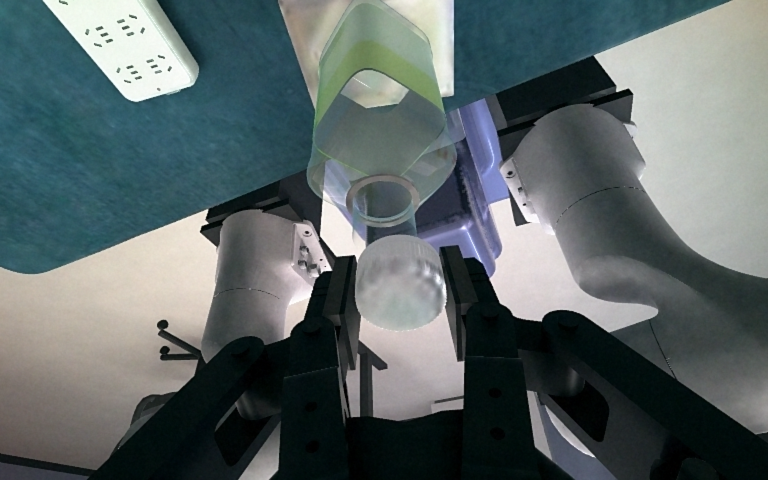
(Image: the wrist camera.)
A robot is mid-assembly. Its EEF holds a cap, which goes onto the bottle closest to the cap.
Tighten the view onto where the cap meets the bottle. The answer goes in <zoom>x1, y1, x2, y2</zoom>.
<zoom>280, 120, 520, 360</zoom>
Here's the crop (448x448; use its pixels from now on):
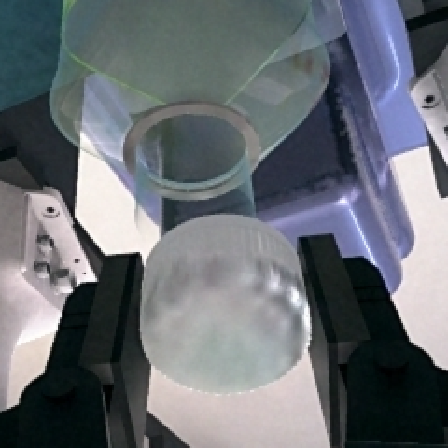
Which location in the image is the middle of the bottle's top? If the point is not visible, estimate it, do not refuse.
(191, 155)
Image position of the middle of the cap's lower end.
(222, 278)
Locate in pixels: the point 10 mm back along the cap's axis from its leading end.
(224, 311)
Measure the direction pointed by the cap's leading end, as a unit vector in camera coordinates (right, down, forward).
[-0.01, -0.58, 0.82]
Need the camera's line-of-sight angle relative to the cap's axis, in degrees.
39
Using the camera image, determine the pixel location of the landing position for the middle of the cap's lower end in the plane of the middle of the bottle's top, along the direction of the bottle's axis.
(212, 154)
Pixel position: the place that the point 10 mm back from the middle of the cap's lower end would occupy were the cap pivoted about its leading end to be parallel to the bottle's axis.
(225, 320)
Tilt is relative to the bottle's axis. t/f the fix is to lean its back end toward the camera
false
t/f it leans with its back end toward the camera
true
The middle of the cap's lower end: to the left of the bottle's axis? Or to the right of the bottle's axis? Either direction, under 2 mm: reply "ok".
right
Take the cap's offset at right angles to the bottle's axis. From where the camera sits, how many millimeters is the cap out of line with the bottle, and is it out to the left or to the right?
5 mm, to the right
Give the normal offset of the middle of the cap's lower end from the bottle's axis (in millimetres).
5
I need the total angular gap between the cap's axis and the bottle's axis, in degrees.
16
